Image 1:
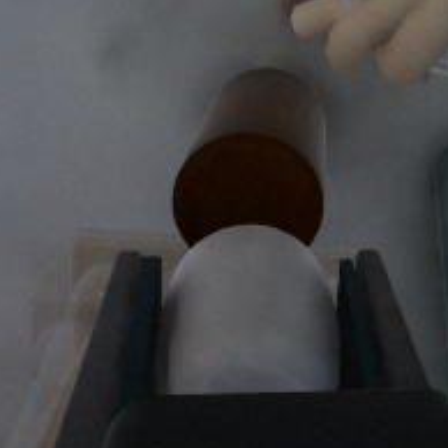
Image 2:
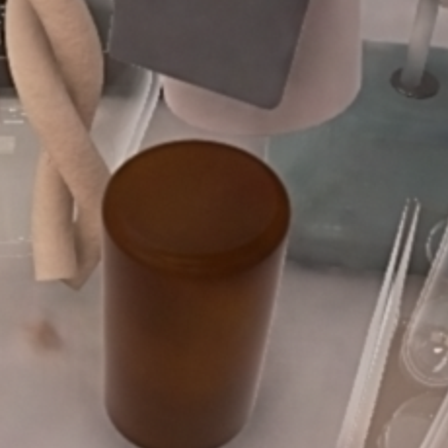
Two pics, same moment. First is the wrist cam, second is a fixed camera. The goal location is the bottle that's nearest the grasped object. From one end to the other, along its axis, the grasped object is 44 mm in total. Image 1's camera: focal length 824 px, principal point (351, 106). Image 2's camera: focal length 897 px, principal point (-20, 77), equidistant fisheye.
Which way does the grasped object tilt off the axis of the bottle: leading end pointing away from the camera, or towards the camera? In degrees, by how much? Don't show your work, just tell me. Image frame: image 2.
Towards, 6°

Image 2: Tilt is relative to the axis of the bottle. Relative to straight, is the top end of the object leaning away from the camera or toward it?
It leans 6 degrees away from the camera.

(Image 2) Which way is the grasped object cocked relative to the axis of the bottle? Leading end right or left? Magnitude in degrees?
Right, 8°

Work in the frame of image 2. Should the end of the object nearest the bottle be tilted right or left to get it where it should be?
left
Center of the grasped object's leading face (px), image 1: (249, 302)
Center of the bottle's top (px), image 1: (248, 210)
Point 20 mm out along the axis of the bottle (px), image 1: (239, 255)
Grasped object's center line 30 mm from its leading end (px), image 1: (248, 376)
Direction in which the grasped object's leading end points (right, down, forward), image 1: [-0.12, -0.13, 0.98]
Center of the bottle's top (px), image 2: (197, 192)
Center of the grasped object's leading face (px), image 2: (262, 83)
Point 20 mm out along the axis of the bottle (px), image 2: (204, 92)
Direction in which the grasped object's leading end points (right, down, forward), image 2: [0.21, 0.88, 0.44]
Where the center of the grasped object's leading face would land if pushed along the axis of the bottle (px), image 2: (249, 195)
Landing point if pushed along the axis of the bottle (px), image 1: (257, 247)
